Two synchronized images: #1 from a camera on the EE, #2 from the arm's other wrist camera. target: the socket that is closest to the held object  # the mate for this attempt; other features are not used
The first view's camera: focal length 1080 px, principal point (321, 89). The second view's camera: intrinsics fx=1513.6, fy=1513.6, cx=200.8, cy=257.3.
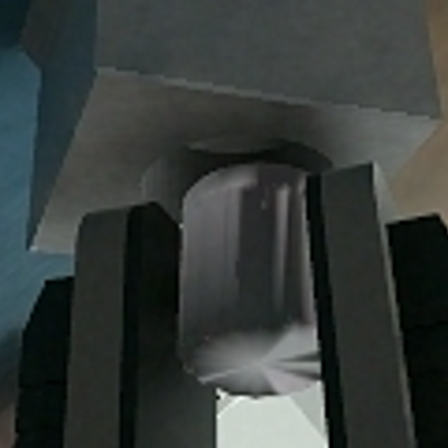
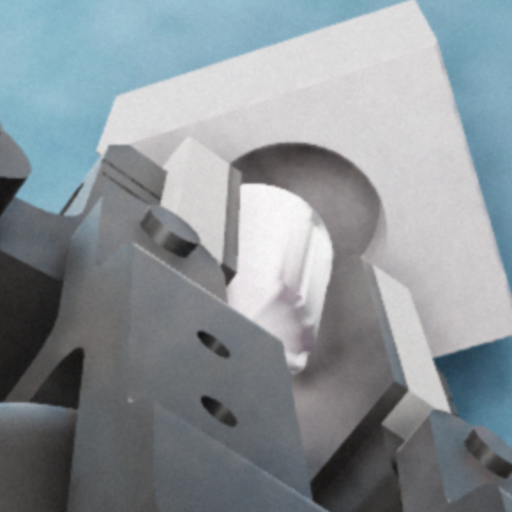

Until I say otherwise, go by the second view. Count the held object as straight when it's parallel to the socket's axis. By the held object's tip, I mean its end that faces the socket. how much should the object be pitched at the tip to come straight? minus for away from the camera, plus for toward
-9°
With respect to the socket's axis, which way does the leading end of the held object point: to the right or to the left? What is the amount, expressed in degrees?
6° right
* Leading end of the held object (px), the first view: (262, 213)
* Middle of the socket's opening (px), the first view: (241, 186)
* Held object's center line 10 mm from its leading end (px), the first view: (260, 292)
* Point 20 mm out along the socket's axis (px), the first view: (247, 358)
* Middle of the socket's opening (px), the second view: (291, 234)
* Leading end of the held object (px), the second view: (256, 252)
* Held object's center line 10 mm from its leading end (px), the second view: (247, 296)
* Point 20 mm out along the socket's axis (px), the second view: (295, 297)
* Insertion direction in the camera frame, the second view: [0.03, -0.34, 0.94]
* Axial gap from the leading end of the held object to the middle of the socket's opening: 5.2 mm
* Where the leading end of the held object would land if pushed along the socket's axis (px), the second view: (256, 237)
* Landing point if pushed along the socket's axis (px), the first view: (260, 170)
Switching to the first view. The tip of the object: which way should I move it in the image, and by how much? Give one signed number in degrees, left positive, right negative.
3°
